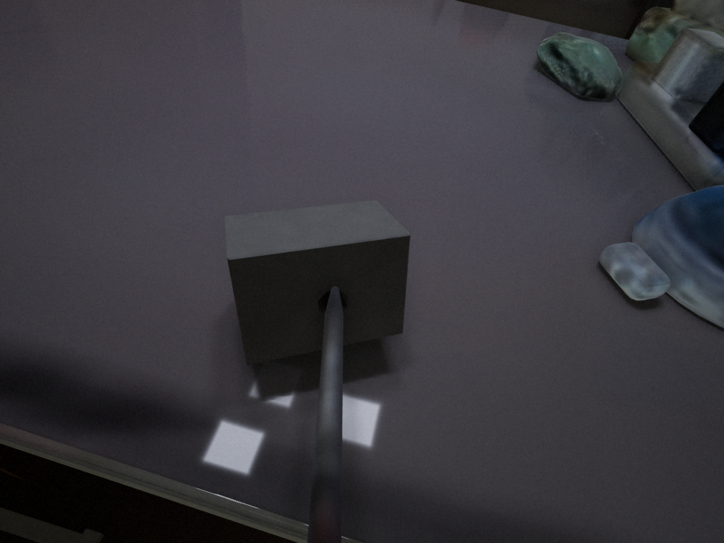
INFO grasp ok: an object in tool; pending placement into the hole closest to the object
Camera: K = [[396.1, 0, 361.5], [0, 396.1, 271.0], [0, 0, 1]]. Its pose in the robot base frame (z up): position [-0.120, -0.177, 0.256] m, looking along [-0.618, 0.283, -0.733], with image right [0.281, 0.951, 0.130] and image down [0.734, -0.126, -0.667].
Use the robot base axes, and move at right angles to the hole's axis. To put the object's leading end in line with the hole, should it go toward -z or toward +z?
-z
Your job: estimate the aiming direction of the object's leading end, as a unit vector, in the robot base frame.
[-0.91, 0.27, -0.31]
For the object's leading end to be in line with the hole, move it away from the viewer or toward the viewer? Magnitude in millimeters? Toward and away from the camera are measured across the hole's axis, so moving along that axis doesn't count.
Away, 8.9 mm
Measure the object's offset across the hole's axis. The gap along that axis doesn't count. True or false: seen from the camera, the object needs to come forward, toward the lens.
False
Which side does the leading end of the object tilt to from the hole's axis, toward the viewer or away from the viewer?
Away
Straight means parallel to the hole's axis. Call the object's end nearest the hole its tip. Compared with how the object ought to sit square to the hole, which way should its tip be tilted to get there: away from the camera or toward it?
Toward it
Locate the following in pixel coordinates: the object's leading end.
(335,288)
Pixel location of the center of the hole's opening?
(333,303)
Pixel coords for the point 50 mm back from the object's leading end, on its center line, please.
(331,390)
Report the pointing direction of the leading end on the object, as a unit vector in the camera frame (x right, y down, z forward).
[-0.04, -0.49, 0.87]
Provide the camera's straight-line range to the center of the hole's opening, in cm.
15.6 cm
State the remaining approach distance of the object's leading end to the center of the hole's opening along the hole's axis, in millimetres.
4.0 mm
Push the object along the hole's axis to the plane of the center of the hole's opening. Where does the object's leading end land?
(332,283)
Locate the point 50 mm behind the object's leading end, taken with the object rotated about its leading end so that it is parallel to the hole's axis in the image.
(382,385)
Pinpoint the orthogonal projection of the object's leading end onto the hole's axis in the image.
(335,309)
